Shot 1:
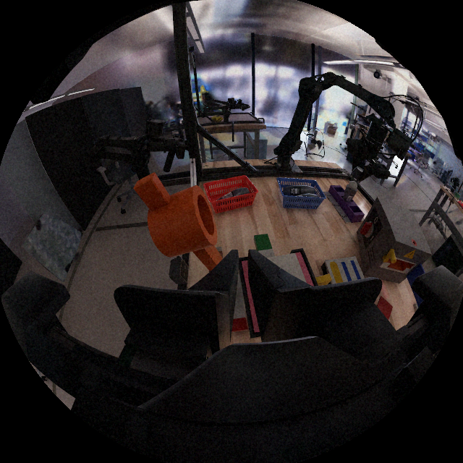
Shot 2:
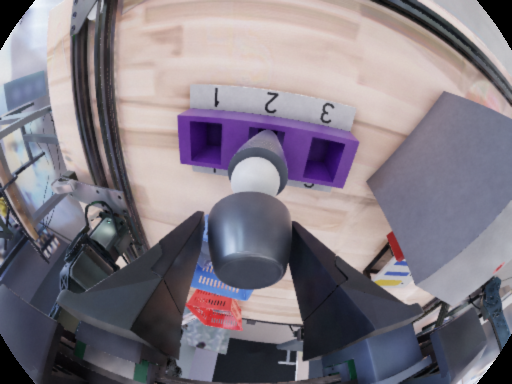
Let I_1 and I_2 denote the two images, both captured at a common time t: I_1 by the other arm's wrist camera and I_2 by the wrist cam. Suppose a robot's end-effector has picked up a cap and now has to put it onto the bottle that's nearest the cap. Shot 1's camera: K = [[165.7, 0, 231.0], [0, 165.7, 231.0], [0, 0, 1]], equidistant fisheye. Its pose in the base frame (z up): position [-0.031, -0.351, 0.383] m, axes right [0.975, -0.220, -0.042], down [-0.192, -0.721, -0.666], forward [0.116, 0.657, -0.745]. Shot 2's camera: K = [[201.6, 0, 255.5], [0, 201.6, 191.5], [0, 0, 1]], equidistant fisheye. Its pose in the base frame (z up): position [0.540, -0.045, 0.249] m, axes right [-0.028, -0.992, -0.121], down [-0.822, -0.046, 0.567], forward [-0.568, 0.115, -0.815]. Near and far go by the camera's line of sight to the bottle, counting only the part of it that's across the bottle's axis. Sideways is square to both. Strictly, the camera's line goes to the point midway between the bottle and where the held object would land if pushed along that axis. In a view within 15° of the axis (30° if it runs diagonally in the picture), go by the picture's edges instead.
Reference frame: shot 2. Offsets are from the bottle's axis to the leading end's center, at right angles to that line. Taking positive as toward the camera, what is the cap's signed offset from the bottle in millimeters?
-2.3 mm
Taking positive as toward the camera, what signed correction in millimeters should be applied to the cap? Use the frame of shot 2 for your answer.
+2.3 mm
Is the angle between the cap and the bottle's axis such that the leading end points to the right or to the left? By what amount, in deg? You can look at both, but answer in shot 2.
8.7 degrees left
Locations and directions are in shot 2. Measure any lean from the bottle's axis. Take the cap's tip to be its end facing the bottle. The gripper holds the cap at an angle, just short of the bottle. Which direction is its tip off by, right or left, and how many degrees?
Left, 8.7 degrees
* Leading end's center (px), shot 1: (356, 176)
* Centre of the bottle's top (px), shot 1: (354, 181)
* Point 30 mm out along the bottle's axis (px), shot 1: (357, 174)
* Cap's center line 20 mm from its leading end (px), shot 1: (359, 171)
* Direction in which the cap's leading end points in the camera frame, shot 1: [0.02, 0.55, 0.84]
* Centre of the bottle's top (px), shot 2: (251, 195)
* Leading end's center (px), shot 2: (249, 225)
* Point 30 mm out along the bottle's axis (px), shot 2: (243, 230)
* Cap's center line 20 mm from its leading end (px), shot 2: (250, 254)
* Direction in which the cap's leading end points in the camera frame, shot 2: [-0.03, -0.58, 0.81]
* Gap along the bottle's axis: 23.2 mm
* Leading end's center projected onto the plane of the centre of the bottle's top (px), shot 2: (255, 199)
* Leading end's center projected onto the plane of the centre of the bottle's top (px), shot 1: (354, 181)
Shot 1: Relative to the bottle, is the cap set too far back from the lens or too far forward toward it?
Too far forward toward the lens, 3.4 mm.
